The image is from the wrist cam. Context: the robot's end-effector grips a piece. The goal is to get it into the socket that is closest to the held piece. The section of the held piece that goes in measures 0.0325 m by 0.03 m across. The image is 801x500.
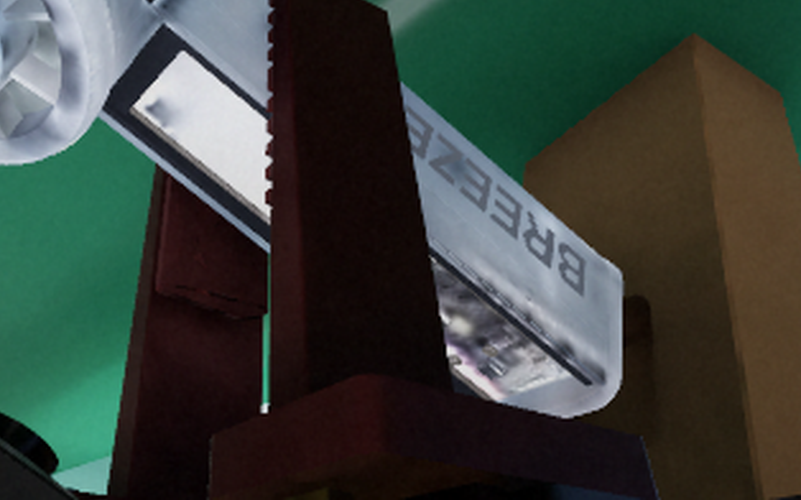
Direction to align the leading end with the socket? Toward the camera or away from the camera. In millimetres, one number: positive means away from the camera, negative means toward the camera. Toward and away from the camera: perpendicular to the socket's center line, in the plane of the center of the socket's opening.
-0.4
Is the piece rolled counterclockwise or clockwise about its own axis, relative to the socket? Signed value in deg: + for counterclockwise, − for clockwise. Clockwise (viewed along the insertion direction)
0
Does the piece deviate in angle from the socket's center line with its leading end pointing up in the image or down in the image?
Down
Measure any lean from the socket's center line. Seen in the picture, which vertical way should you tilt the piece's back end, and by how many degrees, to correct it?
Down, 7°
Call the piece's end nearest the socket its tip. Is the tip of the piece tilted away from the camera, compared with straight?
Yes
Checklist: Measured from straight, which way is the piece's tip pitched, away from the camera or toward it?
The tip is pitched 5° away from the camera.
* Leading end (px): x=558, y=349
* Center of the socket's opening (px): x=589, y=388
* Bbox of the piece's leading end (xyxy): [490, 260, 625, 442]
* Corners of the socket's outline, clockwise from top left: x=539, y=343, x=649, y=285, x=658, y=450, x=527, y=494
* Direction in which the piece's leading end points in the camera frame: [0.76, 0.64, 0.15]
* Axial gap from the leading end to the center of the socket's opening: 9.1 mm
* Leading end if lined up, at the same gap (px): x=551, y=364
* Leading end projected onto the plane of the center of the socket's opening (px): x=596, y=373
